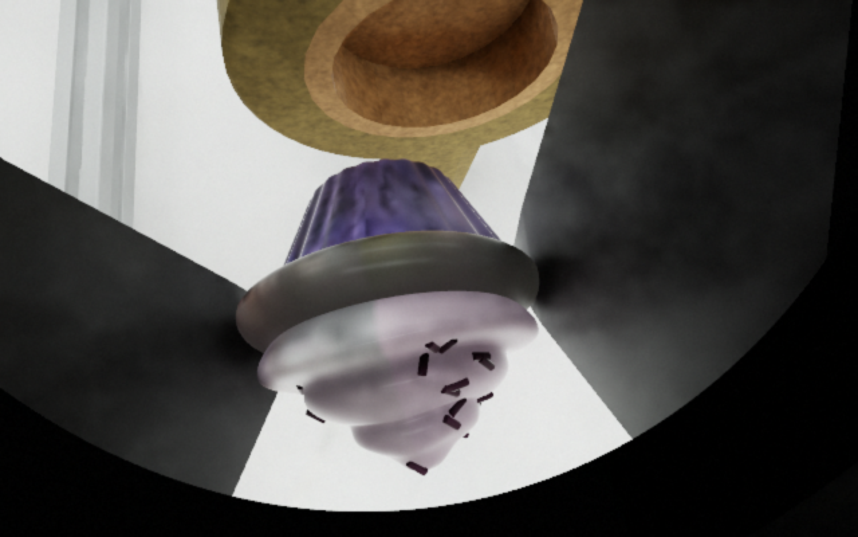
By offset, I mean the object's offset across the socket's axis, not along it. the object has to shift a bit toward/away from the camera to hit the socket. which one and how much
toward, 11.0 mm

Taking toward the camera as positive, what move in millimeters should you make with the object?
11.0 mm

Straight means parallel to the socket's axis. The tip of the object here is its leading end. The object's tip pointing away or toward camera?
away

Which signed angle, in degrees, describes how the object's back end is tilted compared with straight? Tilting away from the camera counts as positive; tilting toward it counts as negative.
-11.1°

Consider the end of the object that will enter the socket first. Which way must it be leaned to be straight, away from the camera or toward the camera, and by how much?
Toward the camera, 11.1°

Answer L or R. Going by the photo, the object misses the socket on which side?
L
